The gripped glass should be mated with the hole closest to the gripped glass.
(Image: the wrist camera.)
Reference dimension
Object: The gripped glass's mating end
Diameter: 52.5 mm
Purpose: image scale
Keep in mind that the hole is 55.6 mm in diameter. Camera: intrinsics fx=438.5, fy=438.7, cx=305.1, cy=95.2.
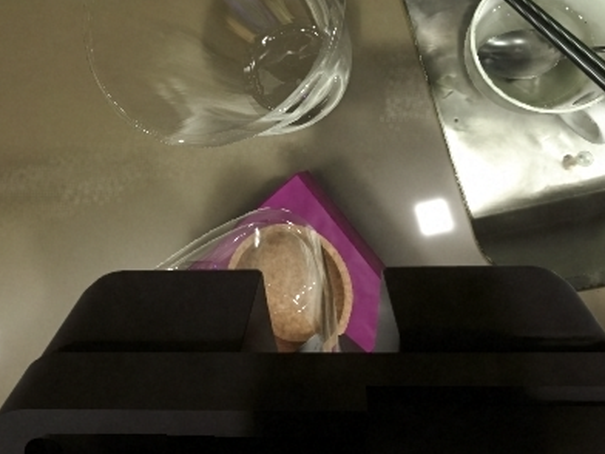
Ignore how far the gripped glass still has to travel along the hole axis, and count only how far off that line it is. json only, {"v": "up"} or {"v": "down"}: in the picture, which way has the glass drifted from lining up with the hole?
{"v": "up"}

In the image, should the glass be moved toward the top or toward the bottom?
Bottom

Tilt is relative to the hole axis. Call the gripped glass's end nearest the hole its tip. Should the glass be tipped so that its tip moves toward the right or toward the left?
Its tip should move toward the right.

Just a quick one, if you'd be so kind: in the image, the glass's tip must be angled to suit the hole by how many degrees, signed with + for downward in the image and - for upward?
+17°

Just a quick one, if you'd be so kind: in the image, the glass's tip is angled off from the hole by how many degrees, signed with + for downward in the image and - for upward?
-17°

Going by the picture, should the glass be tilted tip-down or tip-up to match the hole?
tip-down

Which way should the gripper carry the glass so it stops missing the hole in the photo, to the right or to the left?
It should carry it to the right.

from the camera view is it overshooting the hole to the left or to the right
to the left
